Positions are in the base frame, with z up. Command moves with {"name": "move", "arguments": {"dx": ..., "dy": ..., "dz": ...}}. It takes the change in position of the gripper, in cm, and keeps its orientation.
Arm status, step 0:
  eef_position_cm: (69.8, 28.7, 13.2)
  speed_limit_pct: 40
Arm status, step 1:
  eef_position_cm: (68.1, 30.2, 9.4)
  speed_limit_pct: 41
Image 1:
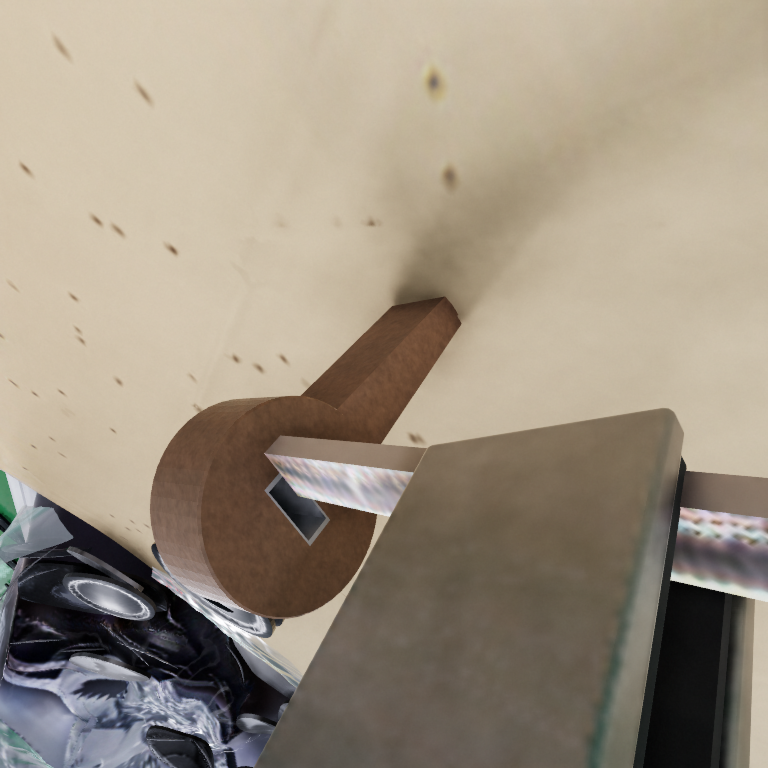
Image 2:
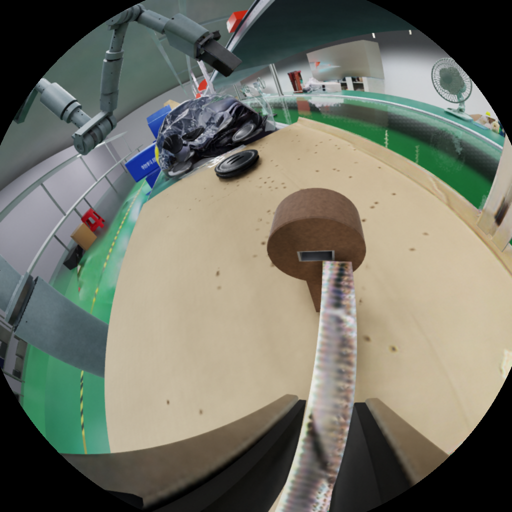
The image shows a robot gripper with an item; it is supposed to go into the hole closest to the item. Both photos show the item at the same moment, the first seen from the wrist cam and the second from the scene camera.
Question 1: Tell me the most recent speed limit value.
41%

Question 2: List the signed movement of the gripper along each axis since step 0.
(-1.7, 1.5, -3.8)

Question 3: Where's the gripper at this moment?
(68.1, 30.2, 9.4)
